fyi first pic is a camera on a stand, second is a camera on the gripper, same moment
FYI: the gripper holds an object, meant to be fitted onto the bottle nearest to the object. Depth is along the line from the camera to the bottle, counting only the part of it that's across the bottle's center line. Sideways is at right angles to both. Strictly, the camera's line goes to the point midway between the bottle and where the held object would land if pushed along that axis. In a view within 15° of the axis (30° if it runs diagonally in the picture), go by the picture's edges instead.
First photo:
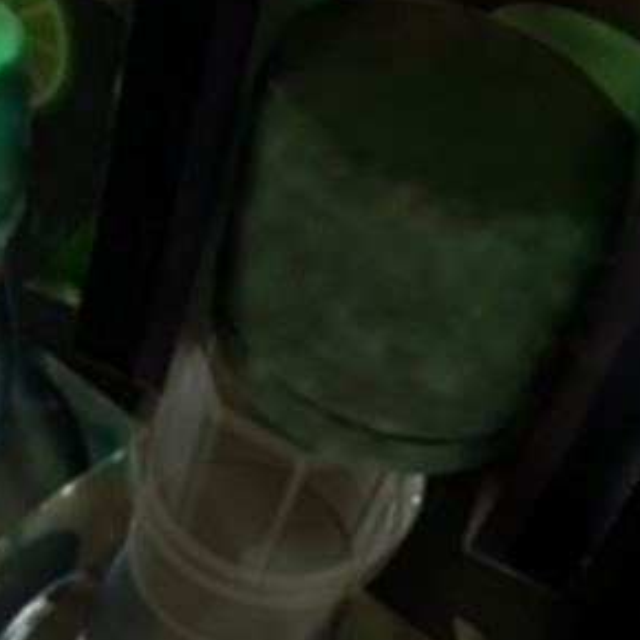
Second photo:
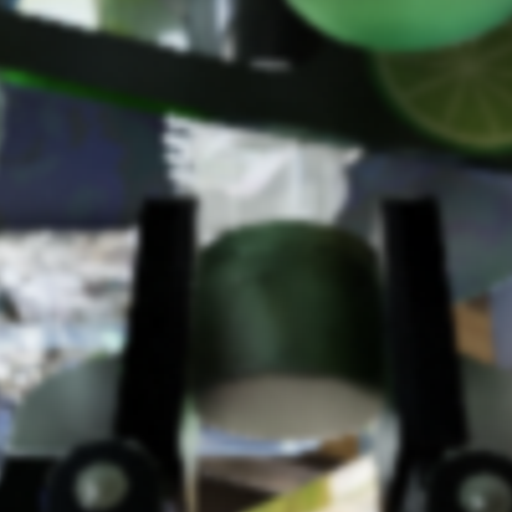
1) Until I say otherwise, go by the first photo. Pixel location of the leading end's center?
(380,332)
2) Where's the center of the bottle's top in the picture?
(314,355)
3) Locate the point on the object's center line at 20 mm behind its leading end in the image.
(461,91)
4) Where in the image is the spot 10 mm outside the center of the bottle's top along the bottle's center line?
(348,250)
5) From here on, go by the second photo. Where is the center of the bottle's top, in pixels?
(259,256)
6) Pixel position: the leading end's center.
(287,269)
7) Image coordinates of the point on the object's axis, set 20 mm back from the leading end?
(287,410)
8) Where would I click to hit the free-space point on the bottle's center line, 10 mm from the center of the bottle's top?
(258,322)
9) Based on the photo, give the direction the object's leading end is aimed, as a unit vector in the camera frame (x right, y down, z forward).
[0.05, -0.89, 0.46]
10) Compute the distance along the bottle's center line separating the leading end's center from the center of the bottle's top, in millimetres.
3.0 mm
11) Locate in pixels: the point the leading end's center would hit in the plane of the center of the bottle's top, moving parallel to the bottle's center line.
(288,250)
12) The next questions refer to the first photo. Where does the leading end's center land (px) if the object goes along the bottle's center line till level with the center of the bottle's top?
(369,361)
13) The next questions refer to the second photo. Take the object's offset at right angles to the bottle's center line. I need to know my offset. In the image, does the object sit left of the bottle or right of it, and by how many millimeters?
Right of it, 3.8 mm
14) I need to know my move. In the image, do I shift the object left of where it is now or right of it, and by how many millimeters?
Left of it, 3.8 mm
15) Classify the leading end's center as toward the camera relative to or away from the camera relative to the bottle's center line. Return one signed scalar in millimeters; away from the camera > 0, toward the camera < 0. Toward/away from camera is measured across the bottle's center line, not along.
-1.7
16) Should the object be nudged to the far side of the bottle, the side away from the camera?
Yes
